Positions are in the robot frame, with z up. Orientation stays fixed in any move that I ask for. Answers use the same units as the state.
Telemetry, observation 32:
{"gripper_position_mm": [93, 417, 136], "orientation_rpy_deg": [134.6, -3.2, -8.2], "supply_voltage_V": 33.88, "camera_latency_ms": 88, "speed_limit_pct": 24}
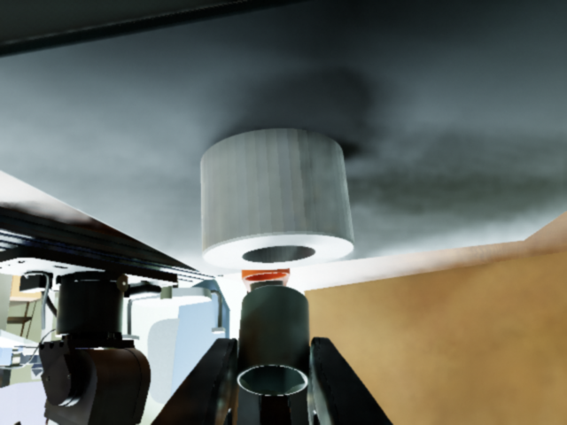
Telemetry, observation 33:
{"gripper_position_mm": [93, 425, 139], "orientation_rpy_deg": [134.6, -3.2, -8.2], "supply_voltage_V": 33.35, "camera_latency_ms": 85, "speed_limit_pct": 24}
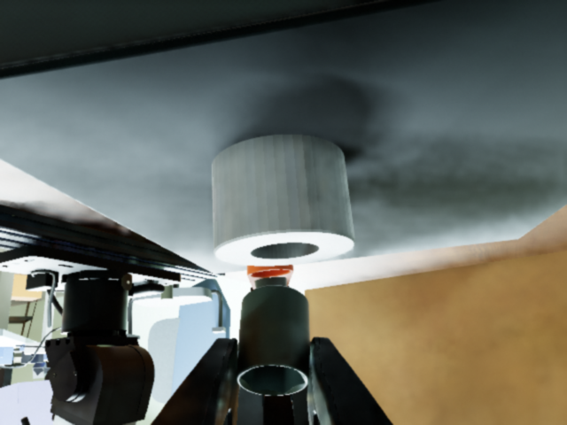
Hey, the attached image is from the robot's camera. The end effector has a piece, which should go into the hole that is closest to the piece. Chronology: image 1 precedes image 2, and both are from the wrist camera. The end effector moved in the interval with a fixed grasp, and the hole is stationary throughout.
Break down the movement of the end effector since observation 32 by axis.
[0, 8, 3]
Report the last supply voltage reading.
33.35 V
